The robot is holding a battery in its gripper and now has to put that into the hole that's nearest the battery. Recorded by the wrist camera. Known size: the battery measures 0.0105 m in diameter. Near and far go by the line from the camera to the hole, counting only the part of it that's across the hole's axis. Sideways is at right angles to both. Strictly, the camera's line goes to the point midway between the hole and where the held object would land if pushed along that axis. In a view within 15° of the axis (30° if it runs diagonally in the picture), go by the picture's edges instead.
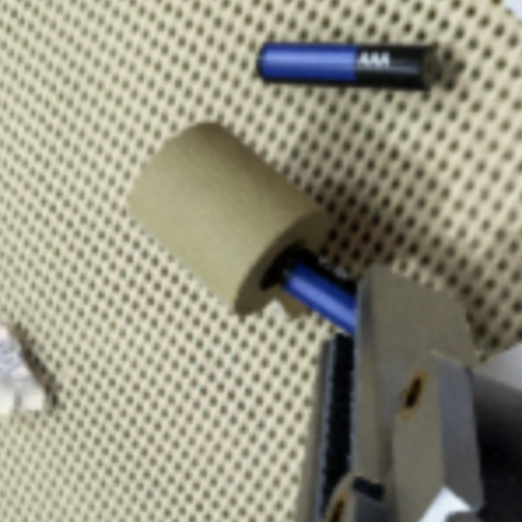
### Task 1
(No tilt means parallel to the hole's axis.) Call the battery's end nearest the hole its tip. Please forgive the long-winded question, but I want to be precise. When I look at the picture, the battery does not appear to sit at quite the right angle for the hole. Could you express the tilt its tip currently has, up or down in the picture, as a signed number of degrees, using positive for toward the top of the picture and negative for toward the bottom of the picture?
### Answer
-8°
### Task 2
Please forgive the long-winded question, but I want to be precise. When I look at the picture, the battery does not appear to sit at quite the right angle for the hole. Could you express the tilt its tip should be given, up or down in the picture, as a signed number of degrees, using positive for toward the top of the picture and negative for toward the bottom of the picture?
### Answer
+8°
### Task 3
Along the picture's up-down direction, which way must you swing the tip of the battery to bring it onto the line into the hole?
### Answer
Upward
